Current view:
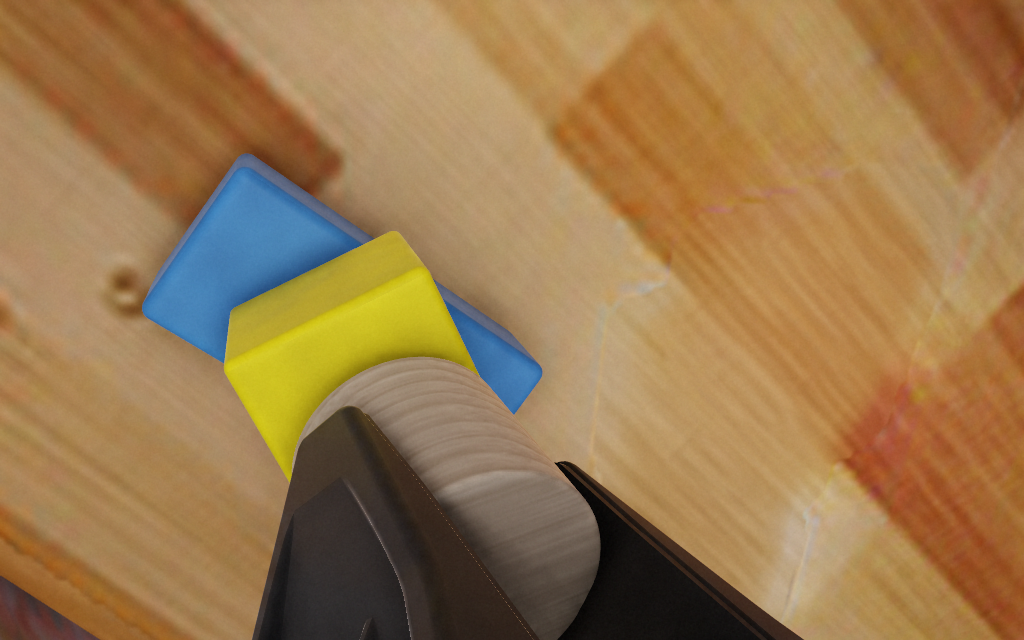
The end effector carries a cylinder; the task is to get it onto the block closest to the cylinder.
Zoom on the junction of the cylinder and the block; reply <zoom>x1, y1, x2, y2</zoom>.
<zoom>140, 30, 750, 640</zoom>
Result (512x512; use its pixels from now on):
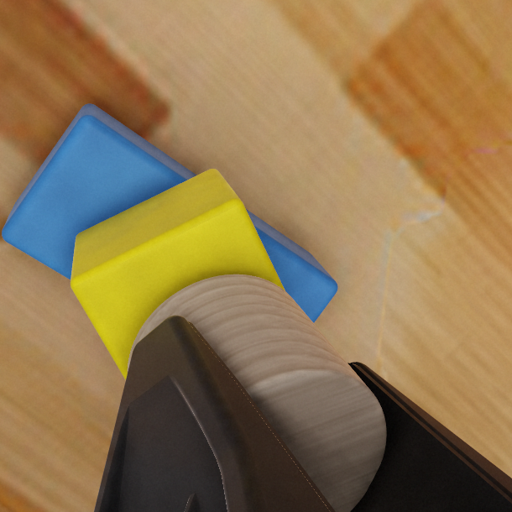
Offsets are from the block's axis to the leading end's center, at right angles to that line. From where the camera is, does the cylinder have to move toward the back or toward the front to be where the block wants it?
front
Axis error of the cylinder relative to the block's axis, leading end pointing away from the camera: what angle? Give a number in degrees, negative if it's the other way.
-12
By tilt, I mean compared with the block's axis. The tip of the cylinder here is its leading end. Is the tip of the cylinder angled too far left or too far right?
Too far left
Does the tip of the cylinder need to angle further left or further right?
Further right
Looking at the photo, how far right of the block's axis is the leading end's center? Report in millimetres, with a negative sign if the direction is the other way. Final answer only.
1
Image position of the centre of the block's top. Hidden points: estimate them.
[199, 323]
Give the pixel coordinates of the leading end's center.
[220, 357]
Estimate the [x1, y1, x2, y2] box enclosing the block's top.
[65, 196, 319, 443]
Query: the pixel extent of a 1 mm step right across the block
6.0
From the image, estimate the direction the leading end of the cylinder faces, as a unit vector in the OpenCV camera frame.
[-0.41, -0.40, 0.82]
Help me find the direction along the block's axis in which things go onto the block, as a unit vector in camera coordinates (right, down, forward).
[-0.24, -0.26, 0.93]
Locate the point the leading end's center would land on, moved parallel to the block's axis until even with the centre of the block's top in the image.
[215, 345]
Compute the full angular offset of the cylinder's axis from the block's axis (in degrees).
14
